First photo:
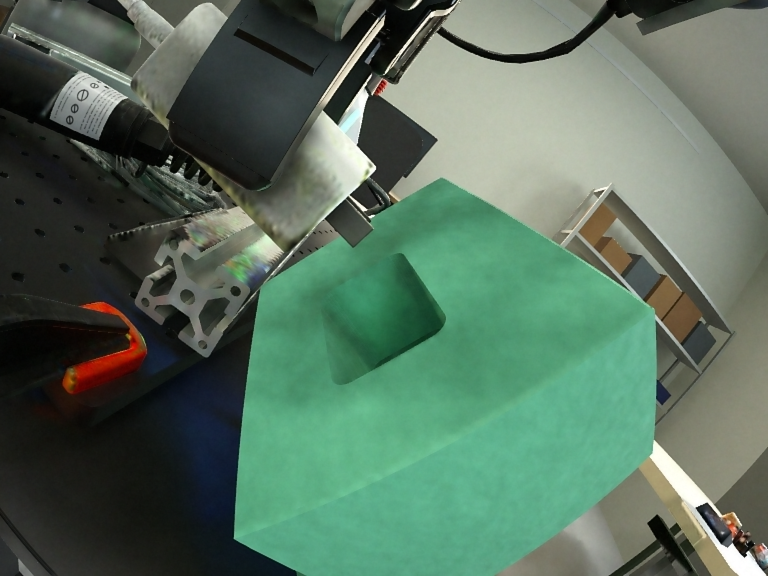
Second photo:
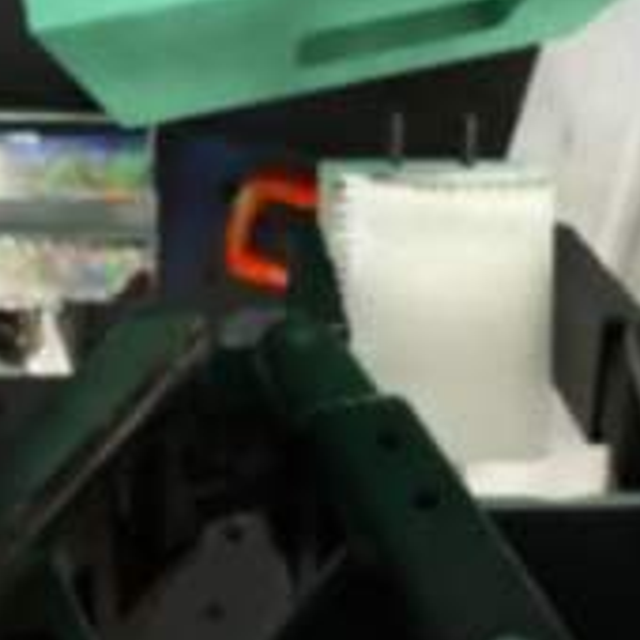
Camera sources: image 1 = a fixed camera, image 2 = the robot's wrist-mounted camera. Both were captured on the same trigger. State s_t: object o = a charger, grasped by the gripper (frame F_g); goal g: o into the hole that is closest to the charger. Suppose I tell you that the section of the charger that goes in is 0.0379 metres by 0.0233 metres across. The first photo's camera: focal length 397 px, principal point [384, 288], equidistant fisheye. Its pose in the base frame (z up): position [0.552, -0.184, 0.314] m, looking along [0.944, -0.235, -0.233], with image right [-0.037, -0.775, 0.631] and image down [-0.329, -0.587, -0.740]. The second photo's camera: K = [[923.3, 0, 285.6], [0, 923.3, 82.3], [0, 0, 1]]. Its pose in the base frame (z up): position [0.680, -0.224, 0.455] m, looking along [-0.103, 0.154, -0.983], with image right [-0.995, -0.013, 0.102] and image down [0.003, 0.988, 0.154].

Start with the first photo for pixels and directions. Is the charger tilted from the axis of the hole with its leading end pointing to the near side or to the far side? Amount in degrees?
near side, 13.3 degrees
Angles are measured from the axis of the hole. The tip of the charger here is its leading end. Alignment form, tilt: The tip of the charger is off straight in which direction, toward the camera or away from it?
The tip is off straight by 13.3° toward the camera.
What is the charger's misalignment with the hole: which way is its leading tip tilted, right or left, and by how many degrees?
Right, 11.1 degrees
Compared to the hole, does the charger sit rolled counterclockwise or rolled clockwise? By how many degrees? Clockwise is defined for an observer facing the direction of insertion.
clockwise, 1.2 degrees
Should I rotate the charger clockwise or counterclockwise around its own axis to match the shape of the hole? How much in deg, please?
counterclockwise, 1.2 degrees
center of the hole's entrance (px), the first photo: [372, 308]
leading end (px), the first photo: [363, 233]
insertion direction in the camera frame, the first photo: [0.47, 0.74, 0.48]
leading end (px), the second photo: [431, 114]
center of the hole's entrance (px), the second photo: [407, 31]
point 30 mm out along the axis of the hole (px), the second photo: [446, 189]
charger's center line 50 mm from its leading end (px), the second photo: [429, 401]
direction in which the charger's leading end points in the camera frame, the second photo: [0.01, -1.00, 0.00]
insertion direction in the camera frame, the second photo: [-0.21, -0.96, 0.20]
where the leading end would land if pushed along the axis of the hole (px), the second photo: [408, 21]
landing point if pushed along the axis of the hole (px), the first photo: [398, 291]
